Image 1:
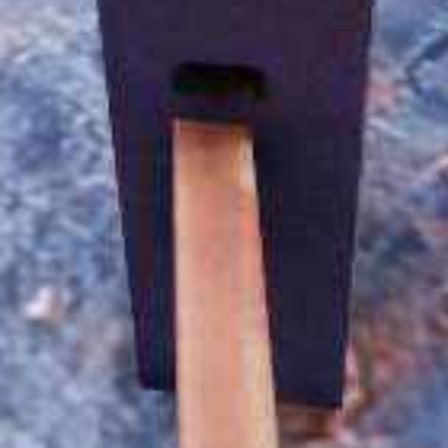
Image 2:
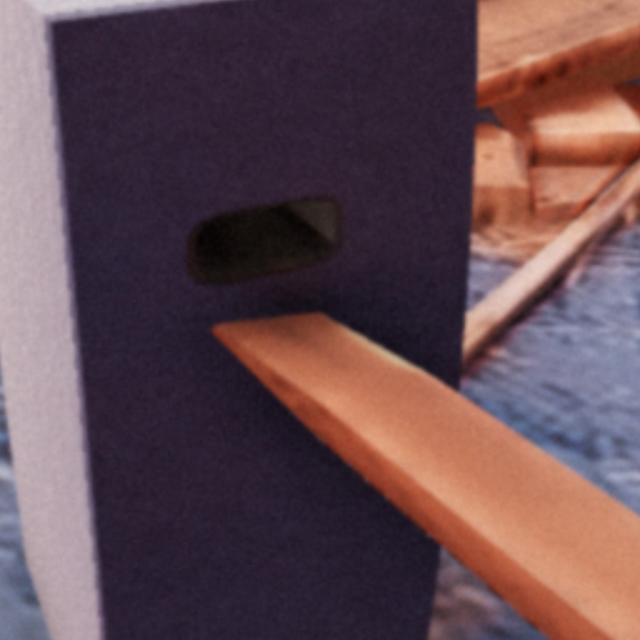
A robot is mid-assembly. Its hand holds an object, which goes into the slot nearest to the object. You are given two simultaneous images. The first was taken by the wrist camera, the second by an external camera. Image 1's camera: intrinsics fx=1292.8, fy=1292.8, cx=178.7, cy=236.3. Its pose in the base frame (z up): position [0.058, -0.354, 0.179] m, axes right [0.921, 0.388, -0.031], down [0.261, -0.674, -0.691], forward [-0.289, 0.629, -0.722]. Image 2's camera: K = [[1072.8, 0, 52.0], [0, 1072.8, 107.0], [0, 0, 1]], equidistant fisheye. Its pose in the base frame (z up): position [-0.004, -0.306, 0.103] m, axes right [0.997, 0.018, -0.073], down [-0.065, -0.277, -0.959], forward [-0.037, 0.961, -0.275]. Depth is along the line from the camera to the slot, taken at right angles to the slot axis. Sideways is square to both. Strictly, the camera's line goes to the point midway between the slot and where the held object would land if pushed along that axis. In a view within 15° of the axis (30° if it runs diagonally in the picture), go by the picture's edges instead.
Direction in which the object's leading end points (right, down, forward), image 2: [-0.38, -0.28, 0.88]
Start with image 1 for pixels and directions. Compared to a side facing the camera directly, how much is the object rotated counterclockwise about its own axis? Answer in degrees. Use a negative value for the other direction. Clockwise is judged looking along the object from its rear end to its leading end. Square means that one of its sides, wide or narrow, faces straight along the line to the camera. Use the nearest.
-12
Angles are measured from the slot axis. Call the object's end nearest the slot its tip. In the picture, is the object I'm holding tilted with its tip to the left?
Yes
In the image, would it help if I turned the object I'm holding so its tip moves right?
Yes
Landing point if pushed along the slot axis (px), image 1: (213, 115)
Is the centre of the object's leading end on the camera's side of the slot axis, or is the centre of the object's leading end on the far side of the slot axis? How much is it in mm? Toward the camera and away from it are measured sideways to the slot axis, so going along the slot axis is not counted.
Far side, 6 mm
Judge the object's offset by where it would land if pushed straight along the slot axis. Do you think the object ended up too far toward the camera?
No
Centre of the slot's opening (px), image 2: (266, 240)
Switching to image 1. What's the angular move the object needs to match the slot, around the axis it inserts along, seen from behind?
12 degrees counterclockwise
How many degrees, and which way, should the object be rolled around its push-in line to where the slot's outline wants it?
12° counterclockwise.
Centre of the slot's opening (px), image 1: (218, 81)
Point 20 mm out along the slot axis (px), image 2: (393, 359)
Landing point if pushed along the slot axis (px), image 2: (258, 311)
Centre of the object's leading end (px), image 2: (268, 322)
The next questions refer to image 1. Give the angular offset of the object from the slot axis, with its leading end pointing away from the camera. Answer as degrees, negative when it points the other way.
-1
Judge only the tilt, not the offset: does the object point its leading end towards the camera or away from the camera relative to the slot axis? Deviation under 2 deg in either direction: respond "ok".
ok
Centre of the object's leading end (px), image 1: (211, 124)
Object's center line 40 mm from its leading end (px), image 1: (220, 369)
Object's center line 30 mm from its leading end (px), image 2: (540, 539)
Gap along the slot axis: 2 mm
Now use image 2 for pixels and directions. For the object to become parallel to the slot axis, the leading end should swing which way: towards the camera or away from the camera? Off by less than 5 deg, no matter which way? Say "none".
Away
